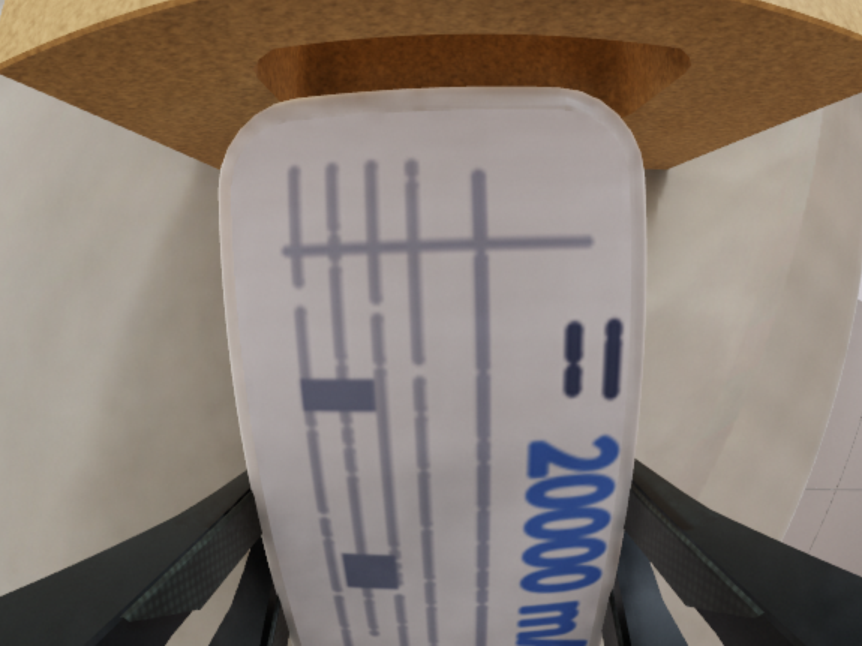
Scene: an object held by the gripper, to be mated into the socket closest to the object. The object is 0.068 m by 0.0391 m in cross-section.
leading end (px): (428, 108)
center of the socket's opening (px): (474, 87)
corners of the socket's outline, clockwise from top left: (235, 54), (711, 53), (618, 123), (307, 130)
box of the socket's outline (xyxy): [235, 53, 711, 130]
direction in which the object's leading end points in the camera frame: [-0.03, -0.99, -0.11]
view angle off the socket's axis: 69 degrees
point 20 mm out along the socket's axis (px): (480, 198)
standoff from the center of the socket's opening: 3 mm
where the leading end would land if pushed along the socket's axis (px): (428, 94)
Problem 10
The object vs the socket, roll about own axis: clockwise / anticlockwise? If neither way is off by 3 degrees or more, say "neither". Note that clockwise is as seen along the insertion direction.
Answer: neither
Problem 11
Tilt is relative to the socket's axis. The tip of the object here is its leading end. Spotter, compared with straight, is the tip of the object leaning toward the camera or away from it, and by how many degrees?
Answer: Toward the camera, 4°
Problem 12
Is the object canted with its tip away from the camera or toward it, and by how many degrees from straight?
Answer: Tip toward the camera, 4°
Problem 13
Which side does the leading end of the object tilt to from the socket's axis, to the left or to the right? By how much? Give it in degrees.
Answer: right, 1 degree
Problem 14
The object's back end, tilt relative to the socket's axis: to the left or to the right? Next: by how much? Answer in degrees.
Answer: left, 1 degree
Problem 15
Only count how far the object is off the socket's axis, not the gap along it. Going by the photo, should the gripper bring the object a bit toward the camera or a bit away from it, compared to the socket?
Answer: A bit toward the camera, 2 mm.
